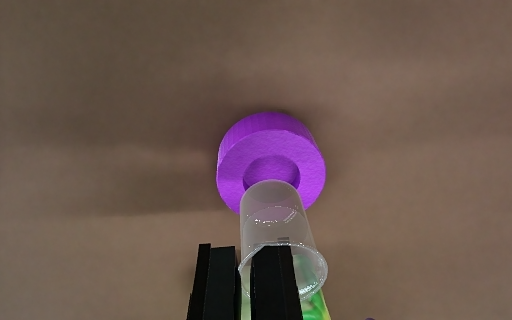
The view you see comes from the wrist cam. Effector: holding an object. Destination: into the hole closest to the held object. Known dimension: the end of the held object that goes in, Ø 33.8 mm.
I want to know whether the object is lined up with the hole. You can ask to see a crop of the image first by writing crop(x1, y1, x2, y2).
crop(170, 130, 340, 300)
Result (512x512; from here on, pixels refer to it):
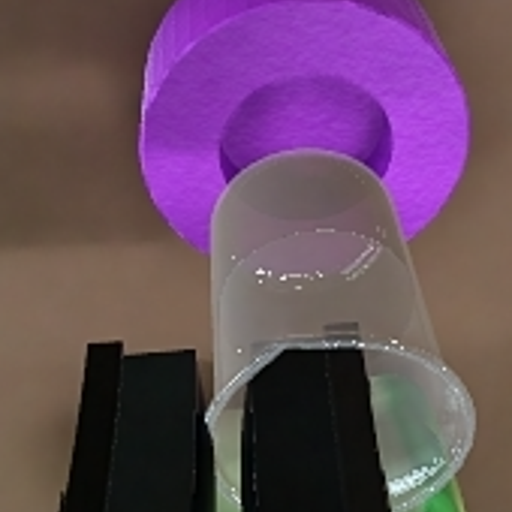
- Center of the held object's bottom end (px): (301, 217)
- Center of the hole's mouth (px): (306, 150)
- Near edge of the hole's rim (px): (293, 75)
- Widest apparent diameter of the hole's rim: 175 px
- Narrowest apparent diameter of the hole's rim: 145 px
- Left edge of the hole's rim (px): (219, 165)
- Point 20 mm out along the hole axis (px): (317, 212)
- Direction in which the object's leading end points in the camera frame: [-0.06, -0.50, 0.86]
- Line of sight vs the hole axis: 34°
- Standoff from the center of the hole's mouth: 17.7 mm
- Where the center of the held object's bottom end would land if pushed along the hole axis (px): (293, 162)
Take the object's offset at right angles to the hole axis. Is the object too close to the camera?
No.
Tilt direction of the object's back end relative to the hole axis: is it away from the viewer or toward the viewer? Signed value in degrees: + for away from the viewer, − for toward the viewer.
0
